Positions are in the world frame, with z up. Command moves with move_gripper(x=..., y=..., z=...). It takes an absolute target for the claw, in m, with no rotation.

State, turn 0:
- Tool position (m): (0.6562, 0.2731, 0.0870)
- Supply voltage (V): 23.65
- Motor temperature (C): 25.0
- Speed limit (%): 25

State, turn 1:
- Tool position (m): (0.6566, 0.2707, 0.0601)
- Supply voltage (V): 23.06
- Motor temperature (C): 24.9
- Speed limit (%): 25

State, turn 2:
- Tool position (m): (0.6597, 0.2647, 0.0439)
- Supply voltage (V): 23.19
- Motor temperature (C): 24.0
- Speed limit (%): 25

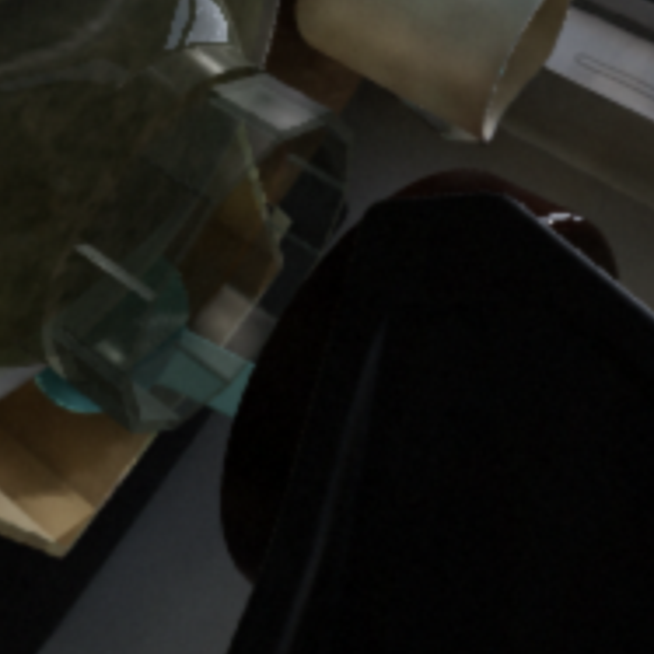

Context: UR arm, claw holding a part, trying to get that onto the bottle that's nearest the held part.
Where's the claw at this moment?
(0.6597, 0.2647, 0.0439)
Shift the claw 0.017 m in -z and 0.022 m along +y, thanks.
move_gripper(x=0.6597, y=0.2867, z=0.0269)
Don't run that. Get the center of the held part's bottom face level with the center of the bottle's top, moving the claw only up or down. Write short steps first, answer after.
Now at (0.6597, 0.2647, 0.0439)
Move by (0.0000, 0.0000, -0.0191)
x: 0.6597 + 0.0000 = 0.6597
y: 0.2647 + 0.0000 = 0.2647
z: 0.0439 - 0.0191 = 0.0248
=> move_gripper(x=0.6597, y=0.2647, z=0.0248)
